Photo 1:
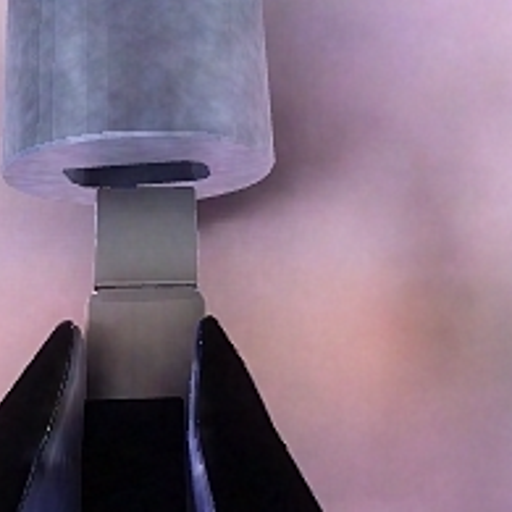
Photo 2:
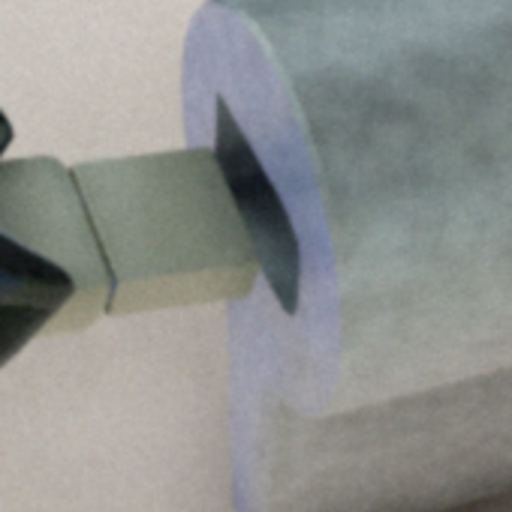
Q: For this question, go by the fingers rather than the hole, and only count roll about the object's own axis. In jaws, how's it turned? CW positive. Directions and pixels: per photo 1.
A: +6.3°

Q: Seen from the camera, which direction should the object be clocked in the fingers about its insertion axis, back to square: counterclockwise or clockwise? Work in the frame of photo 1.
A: counterclockwise

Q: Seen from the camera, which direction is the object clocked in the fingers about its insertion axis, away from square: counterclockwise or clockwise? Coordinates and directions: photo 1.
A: clockwise

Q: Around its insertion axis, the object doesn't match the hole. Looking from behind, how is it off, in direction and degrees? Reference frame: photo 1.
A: Clockwise by 8.3°

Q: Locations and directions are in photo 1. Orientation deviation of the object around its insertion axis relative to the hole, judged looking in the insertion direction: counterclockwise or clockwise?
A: clockwise

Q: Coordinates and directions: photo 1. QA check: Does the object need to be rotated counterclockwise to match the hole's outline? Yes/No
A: Yes

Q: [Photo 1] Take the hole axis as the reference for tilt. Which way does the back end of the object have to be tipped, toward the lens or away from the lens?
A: Away from the lens

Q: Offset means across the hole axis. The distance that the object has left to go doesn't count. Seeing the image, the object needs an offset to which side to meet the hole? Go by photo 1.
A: The left

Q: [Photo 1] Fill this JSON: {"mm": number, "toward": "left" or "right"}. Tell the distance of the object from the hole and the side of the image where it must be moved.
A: {"mm": 1, "toward": "left"}
